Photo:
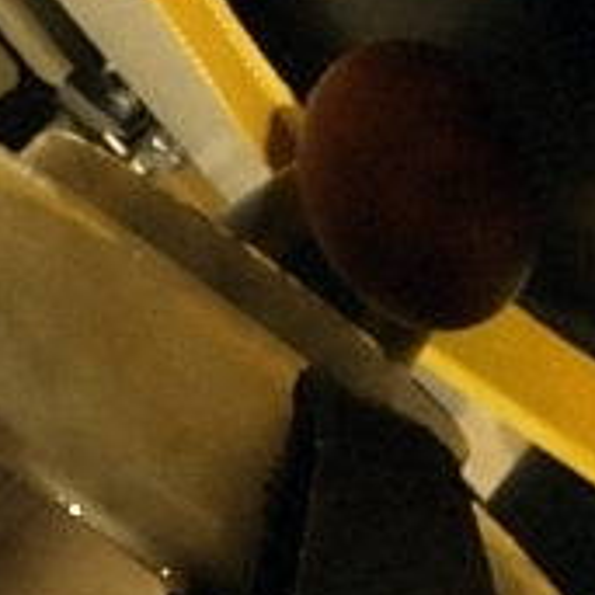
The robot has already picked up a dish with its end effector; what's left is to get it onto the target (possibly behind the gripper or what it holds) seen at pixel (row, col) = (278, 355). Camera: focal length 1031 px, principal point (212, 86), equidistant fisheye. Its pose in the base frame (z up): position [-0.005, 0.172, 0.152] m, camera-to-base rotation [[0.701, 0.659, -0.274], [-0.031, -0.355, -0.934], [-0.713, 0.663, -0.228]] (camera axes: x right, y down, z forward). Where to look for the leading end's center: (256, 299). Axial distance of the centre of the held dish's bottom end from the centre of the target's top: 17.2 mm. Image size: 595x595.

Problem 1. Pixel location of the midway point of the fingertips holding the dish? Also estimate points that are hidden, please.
(287, 432)
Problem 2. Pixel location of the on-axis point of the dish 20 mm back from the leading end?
(181, 395)
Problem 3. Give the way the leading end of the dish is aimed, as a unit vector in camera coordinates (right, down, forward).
[0.61, -0.75, 0.25]
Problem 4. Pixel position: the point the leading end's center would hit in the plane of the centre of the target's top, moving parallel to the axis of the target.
(328, 227)
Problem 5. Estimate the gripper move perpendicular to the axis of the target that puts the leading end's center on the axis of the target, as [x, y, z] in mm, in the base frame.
[8.3, -15.8, 0.0]
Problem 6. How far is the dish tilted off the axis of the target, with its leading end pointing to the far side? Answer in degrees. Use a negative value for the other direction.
0
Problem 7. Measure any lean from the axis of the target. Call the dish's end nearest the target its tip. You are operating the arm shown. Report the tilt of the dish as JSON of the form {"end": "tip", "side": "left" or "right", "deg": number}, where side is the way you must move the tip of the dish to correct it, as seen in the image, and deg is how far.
{"end": "tip", "side": "right", "deg": 8}
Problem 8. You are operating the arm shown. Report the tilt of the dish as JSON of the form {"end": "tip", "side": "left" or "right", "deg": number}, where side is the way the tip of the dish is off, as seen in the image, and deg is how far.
{"end": "tip", "side": "left", "deg": 8}
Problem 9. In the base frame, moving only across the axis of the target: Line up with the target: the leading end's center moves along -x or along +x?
+x
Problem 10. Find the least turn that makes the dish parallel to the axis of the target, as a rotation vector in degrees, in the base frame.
[-1, -8, 0]
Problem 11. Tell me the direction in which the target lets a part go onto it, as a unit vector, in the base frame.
[0.00, 0.00, -1.00]
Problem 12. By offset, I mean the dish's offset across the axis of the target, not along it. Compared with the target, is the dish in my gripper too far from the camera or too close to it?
It's too close to the camera.
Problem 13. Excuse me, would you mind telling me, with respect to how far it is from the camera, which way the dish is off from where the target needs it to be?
Too near the camera
